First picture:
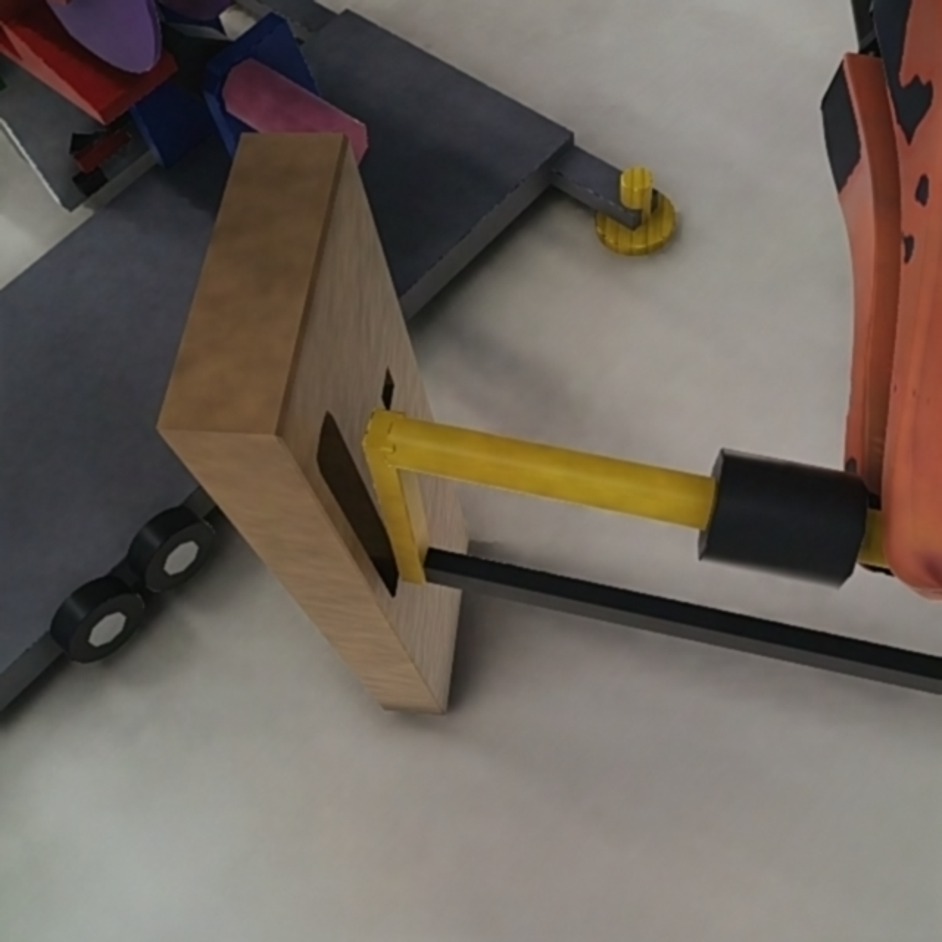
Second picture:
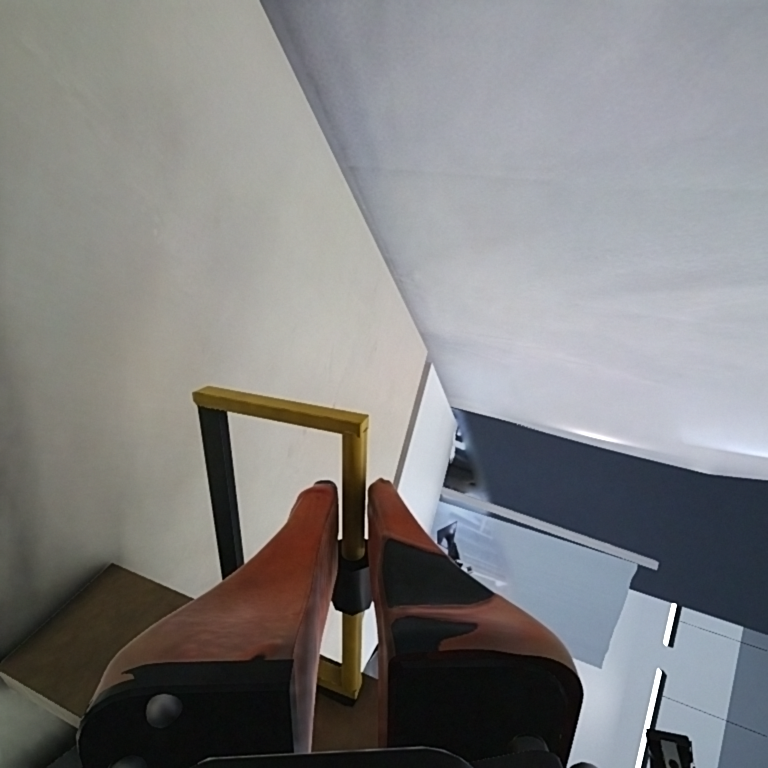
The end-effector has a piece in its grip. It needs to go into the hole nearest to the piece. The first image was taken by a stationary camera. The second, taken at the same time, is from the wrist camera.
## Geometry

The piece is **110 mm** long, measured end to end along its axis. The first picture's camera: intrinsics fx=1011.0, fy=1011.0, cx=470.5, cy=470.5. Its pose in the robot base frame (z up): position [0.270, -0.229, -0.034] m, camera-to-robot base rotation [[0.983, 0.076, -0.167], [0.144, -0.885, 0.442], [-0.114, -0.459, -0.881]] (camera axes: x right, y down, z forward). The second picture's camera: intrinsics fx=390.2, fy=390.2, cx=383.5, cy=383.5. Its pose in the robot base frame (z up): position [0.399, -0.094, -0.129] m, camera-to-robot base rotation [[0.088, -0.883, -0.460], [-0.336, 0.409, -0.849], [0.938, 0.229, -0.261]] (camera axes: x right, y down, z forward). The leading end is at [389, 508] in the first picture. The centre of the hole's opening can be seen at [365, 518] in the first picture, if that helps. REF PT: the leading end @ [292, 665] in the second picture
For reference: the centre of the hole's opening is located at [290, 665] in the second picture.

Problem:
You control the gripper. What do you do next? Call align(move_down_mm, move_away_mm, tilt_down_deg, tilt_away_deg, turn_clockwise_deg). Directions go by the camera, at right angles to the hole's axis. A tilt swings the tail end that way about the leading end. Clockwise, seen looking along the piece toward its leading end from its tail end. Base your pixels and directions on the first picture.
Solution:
align(1.9, 1.0, -8, -2, 0)
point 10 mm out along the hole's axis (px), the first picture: [426, 522]
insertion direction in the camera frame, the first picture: [-0.99, -0.05, 0.16]
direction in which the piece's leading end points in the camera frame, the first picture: [-0.97, -0.20, 0.13]
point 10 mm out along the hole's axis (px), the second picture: [289, 651]
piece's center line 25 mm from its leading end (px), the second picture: [289, 618]
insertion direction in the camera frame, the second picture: [-0.08, 0.87, 0.48]
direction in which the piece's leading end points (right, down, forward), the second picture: [-0.04, 0.93, 0.35]
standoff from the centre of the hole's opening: 4.1 mm
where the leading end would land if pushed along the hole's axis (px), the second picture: [292, 670]
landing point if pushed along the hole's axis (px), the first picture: [364, 506]
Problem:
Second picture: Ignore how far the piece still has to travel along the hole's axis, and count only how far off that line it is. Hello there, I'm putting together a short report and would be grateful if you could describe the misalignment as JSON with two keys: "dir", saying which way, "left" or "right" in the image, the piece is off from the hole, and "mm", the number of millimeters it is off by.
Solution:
{"dir": "right", "mm": 0.6}
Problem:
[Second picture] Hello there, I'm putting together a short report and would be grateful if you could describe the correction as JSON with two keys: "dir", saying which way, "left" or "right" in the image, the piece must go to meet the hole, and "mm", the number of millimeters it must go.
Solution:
{"dir": "left", "mm": 0.6}
